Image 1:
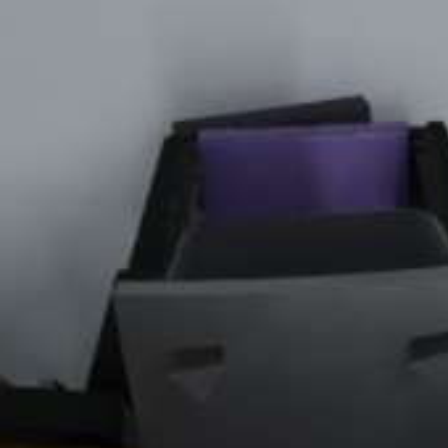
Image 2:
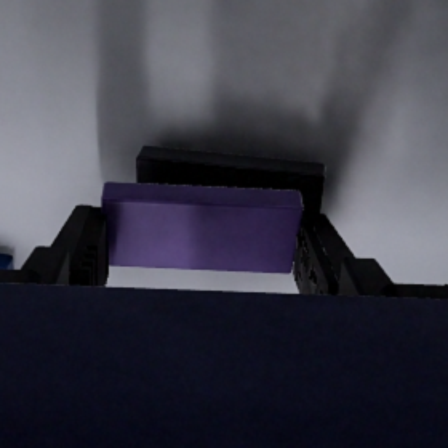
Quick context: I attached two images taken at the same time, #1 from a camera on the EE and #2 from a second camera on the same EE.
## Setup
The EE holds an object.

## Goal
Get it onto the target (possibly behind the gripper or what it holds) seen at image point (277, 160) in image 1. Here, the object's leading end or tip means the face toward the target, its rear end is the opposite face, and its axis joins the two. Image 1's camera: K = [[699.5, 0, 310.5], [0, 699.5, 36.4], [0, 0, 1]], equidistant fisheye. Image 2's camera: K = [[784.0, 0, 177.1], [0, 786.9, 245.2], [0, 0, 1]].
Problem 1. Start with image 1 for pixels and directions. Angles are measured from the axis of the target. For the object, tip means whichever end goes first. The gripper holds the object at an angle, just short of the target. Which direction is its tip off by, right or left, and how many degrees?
Right, 7.7 degrees
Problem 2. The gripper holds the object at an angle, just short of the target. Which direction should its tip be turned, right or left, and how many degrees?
Left, 7.7 degrees
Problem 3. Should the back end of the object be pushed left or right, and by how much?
Right, 7.7°
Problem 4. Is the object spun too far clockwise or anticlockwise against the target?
clockwise
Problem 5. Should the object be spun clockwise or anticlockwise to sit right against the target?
anticlockwise
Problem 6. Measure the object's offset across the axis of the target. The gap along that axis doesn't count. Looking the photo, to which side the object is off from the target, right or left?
Right
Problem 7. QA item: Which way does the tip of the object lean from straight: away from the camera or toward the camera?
The tip leans 8.5° away from the camera.
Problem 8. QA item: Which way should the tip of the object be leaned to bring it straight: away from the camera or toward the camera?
The tip should be leaned 8.5° toward the camera.
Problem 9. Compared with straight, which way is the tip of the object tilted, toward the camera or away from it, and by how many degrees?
Away from the camera, 8.5°
